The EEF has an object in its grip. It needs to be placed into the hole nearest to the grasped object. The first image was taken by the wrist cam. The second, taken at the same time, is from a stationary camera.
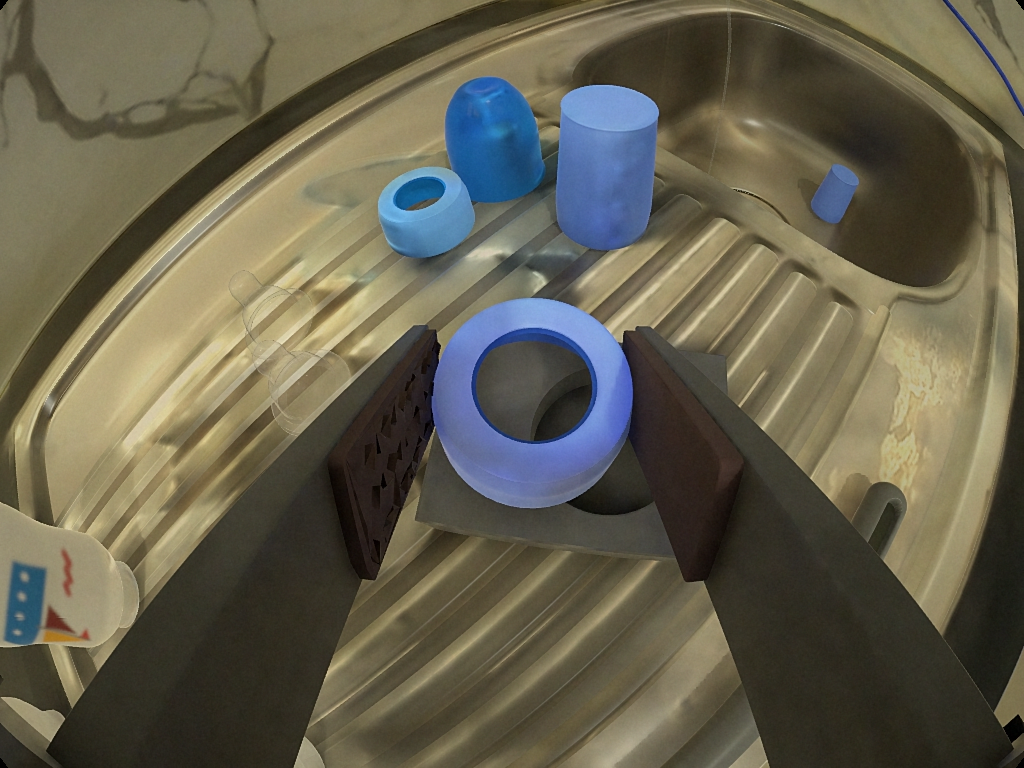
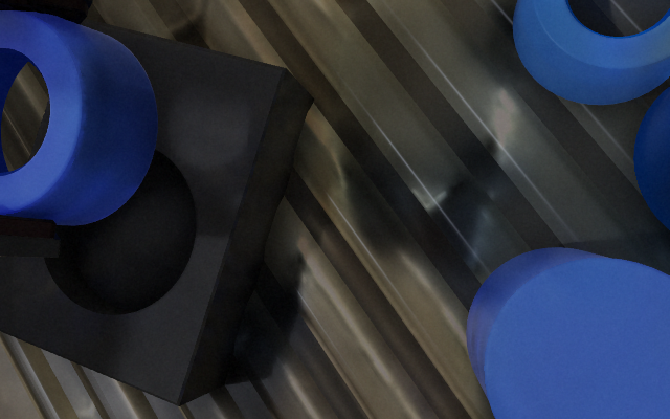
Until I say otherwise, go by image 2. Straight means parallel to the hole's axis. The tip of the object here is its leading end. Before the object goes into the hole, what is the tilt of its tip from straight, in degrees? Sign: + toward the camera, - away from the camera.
+2°

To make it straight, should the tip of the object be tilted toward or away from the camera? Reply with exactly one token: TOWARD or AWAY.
AWAY

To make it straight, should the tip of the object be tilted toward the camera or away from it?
The tip should be tilted 2° away from the camera.

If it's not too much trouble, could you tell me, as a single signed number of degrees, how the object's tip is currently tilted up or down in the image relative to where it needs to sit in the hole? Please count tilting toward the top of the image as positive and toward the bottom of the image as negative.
+5°

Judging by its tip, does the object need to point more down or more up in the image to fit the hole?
down

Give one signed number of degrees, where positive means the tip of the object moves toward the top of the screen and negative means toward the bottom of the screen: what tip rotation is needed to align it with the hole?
-5

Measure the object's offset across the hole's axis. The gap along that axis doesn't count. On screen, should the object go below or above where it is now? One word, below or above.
below

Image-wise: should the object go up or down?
Down
